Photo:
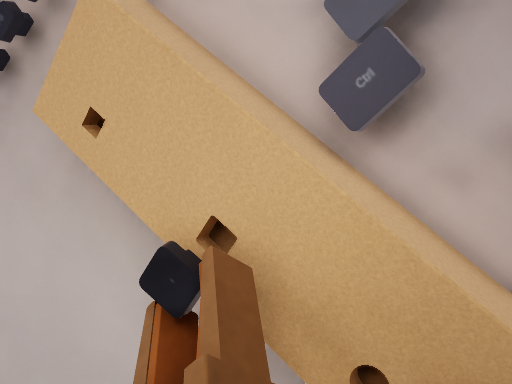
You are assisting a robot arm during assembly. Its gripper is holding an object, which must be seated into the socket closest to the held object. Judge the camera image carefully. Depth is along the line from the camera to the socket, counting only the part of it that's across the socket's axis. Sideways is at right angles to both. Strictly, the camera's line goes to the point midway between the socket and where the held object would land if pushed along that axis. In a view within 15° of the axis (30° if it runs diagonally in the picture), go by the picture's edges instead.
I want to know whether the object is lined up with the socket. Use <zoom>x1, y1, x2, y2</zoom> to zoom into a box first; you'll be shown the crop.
<zoom>150, 170, 280, 300</zoom>
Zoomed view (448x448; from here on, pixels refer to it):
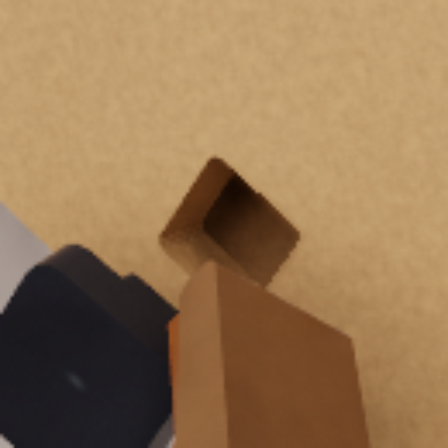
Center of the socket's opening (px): (227, 238)
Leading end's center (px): (144, 340)
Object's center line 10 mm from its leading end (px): (78, 381)
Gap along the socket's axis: 11.5 mm
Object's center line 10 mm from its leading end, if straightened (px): (68, 375)
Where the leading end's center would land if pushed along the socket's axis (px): (221, 305)
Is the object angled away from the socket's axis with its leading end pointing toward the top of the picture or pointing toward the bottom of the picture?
Up
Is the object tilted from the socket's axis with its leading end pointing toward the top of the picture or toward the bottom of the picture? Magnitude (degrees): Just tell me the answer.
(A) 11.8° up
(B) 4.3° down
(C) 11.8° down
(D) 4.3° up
D
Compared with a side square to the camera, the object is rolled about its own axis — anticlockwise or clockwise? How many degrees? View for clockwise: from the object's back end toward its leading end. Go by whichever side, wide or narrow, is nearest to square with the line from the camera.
20.6° anticlockwise
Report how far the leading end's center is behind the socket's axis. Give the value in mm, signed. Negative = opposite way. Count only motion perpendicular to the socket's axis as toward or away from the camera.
3.4
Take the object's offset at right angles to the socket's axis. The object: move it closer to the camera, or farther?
Closer
